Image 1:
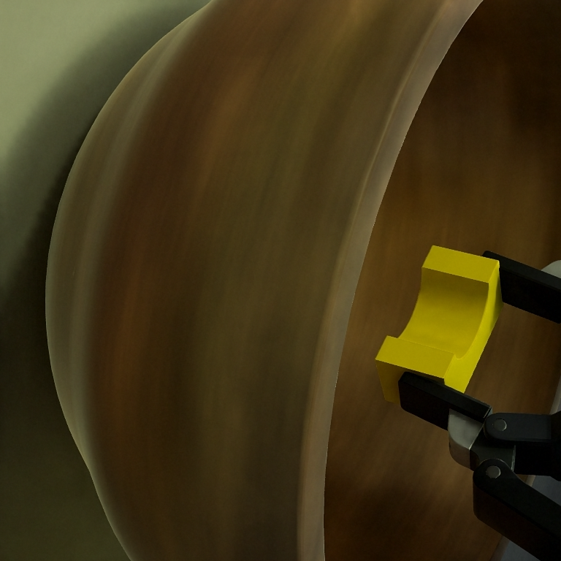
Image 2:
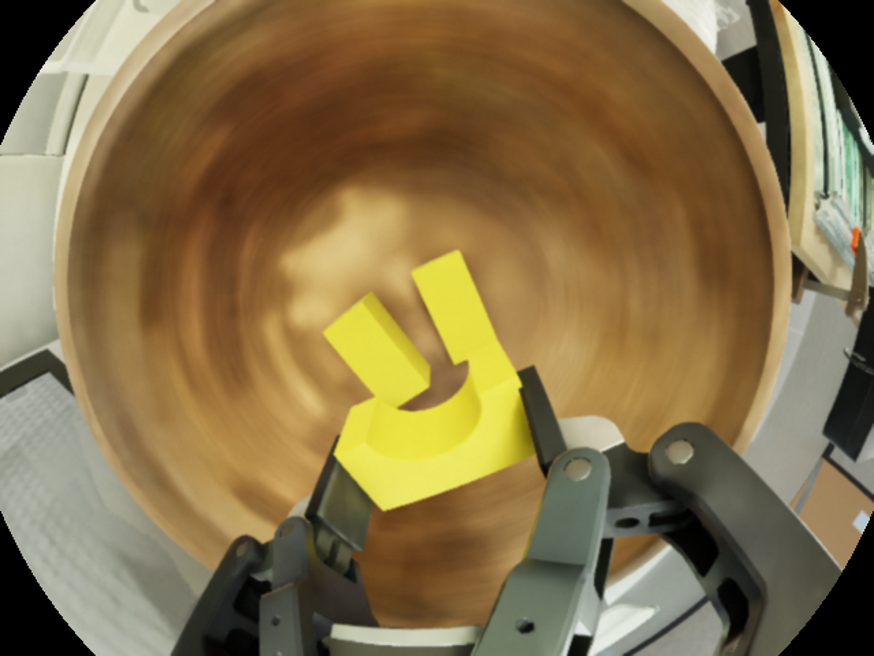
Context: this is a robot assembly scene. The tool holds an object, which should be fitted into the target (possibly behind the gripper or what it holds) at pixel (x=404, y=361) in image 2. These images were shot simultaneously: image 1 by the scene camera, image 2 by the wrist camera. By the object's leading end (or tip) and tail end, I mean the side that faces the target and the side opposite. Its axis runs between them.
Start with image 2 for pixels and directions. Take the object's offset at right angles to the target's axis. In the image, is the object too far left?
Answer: No
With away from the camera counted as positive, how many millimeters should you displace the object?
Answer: -14 mm
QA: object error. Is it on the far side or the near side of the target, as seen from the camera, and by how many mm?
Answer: Far side, 14 mm
